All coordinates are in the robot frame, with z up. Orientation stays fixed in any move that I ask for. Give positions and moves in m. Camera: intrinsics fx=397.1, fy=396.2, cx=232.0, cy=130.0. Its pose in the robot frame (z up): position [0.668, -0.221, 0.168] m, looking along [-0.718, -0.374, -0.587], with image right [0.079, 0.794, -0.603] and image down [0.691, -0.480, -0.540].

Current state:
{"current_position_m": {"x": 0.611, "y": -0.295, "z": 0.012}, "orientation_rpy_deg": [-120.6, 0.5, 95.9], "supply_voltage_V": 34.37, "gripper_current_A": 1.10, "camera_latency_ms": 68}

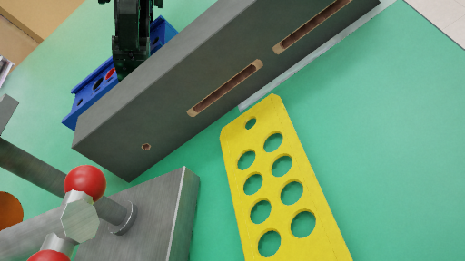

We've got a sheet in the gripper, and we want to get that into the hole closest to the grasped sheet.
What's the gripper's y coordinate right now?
-0.295

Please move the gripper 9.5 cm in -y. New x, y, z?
{"x": 0.611, "y": -0.390, "z": 0.012}
